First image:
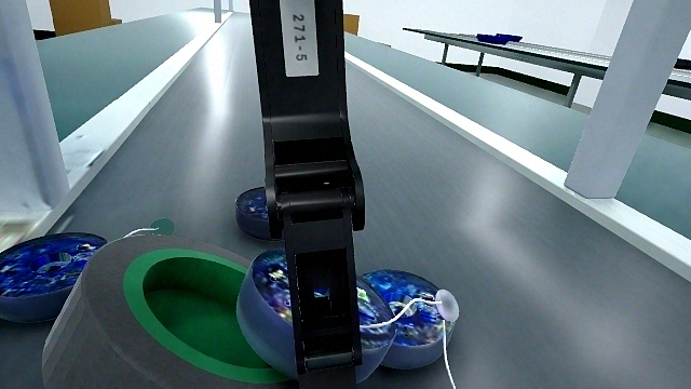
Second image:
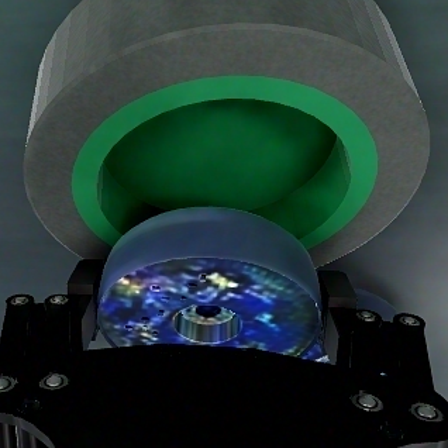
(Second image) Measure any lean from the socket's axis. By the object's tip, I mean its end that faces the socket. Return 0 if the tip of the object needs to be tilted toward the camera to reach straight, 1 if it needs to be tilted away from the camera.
0

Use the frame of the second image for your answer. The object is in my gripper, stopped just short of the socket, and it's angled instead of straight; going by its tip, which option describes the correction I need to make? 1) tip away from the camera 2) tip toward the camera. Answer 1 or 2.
2

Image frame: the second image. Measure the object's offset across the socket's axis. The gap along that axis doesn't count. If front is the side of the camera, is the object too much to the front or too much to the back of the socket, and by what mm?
Too much to the back, 33.2 mm.

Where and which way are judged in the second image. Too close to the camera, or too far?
Too far.

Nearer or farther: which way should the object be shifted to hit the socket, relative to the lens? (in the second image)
Nearer

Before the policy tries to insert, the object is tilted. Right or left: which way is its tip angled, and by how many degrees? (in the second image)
Right, 4 degrees

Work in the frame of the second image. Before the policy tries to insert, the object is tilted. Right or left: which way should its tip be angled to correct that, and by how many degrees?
Left, 4 degrees

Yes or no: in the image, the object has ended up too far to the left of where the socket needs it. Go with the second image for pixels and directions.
Yes

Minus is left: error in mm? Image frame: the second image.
-5.6 mm
